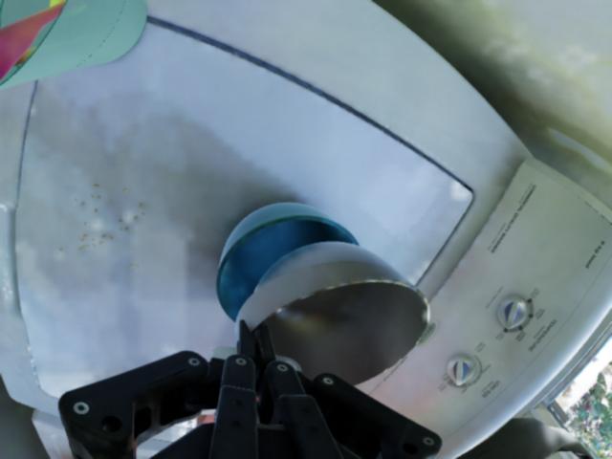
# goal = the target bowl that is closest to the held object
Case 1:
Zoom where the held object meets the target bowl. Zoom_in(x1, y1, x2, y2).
zoom_in(170, 160, 450, 440)
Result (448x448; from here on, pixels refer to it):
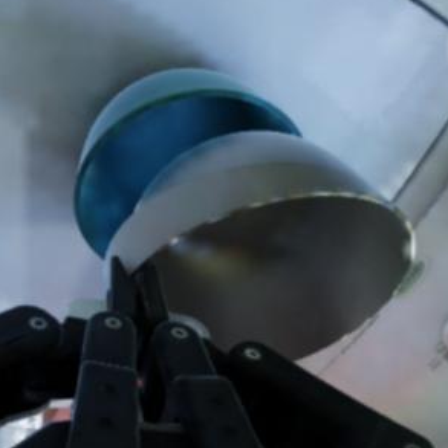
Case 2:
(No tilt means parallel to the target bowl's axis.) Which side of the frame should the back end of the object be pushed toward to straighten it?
Right
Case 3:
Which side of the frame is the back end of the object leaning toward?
Left
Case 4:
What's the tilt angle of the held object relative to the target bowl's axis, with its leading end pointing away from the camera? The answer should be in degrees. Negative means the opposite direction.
-4
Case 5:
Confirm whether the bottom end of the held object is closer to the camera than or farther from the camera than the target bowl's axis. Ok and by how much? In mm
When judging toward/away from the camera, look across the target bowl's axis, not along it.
Closer, 8 mm
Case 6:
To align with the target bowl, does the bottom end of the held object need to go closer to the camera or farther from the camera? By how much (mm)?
Farther, 8 mm
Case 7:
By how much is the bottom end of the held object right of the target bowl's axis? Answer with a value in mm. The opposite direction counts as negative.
16
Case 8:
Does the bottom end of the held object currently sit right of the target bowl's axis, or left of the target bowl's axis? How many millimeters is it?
Right, 16 mm
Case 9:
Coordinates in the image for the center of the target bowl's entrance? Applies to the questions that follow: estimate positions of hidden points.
[197, 199]
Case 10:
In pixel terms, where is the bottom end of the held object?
[233, 194]
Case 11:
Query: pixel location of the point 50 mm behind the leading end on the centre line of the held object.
[264, 284]
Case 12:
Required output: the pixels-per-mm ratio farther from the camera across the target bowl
1.5
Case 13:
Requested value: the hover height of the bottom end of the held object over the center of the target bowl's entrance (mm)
15 mm
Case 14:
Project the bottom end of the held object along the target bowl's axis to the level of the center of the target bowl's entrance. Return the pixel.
[224, 174]
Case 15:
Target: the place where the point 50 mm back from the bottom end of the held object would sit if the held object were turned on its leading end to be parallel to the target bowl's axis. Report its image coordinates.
[270, 276]
